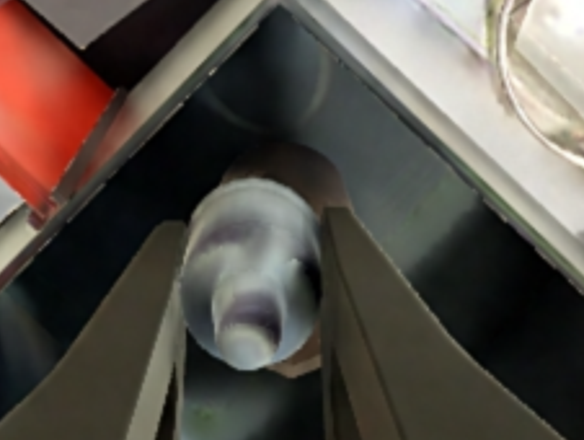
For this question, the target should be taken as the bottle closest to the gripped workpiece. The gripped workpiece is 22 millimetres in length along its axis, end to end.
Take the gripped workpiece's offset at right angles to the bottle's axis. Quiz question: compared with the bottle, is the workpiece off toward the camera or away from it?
Toward it
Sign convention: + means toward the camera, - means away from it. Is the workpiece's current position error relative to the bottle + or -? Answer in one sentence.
The error is +.
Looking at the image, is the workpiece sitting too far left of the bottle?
Yes
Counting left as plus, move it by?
-4 mm
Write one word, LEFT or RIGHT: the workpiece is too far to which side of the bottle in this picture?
LEFT
